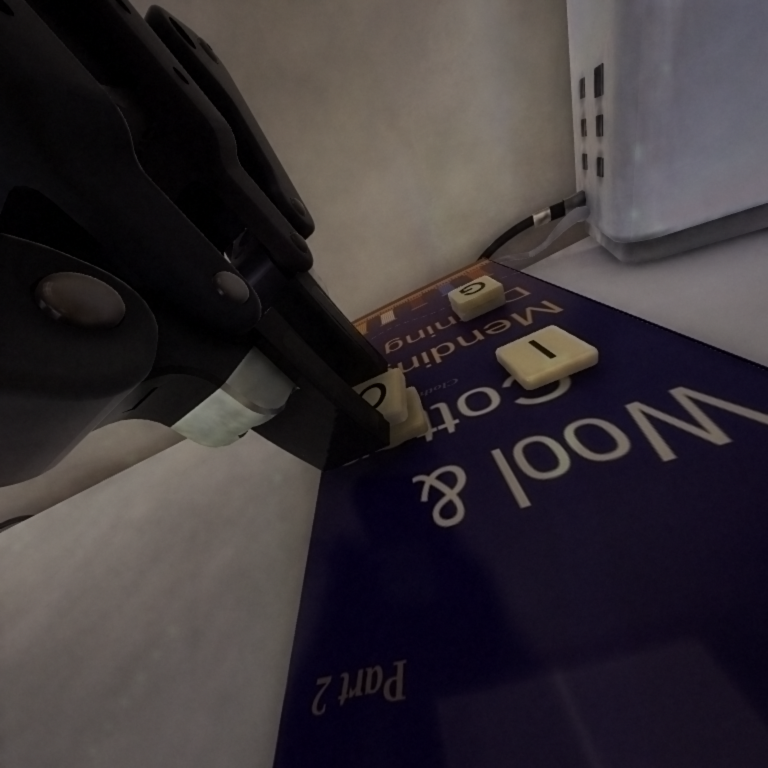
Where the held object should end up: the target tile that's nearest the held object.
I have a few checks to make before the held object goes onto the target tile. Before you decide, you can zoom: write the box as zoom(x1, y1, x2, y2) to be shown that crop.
zoom(320, 370, 450, 500)
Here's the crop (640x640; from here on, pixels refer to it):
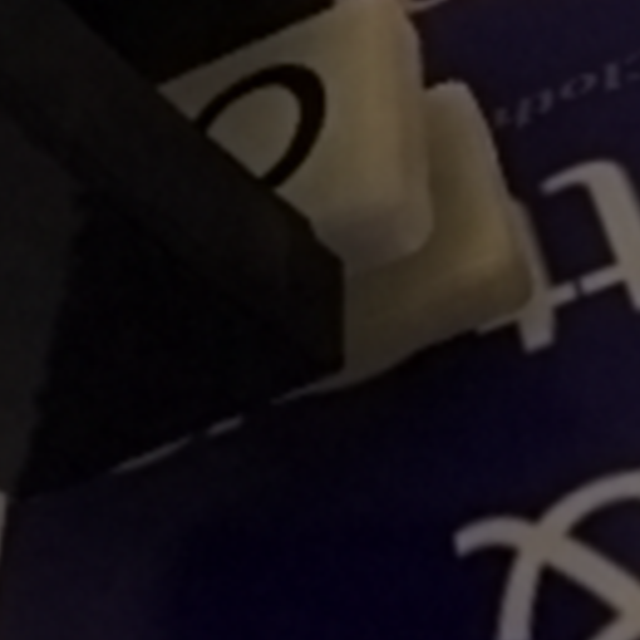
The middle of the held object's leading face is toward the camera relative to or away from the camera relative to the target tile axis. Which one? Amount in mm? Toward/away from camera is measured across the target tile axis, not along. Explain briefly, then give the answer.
Lower end at (286, 181), target tile at (347, 208)
Gap along the axis ≈ 5.2 mm
Pushed straight on, it lands at (322, 238)
Its miss has a component of 12.4 px toward the camera
Scale that way ≈ 9.7 px/mm
Offset = 12.4 / 9.7 = 1.3 mm
=> 1.3 mm toward
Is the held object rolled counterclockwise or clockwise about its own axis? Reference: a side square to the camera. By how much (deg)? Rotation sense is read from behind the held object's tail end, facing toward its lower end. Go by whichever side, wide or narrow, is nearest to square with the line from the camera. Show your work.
Across its lower end, its midline runs from (156, 234) to (427, 124)
Square to the camera, that would run from (164, 284) to (406, 80)
So it's rolled about 29° clockwise
=> 29° clockwise
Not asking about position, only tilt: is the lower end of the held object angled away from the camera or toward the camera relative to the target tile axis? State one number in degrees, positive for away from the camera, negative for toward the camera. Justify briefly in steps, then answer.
Lower end at (286, 181)
10 mm back along its center line: (195, 72)
If it were straight, that would be at (210, 59)
The difference has a component of 2.9 px toward the camera
At about 8.49 px/mm, that's 2.9 / 8.49 = 0.3 mm
Its tail end leans asin(0.3 / 10) = 2° that way, so its lower end points away from the camera
=> 2
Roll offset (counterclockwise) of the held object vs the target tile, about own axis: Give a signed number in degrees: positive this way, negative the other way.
-7
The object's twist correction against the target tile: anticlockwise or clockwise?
The twist correction is anticlockwise.
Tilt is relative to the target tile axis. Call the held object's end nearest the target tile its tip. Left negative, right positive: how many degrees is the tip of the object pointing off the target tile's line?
6°
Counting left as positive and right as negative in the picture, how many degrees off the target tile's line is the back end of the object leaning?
6°
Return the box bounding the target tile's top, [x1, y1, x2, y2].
[212, 67, 518, 374]
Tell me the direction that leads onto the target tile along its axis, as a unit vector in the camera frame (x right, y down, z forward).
[0.42, 0.74, 0.52]
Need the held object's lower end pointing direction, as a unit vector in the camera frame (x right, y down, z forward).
[0.50, 0.66, 0.55]
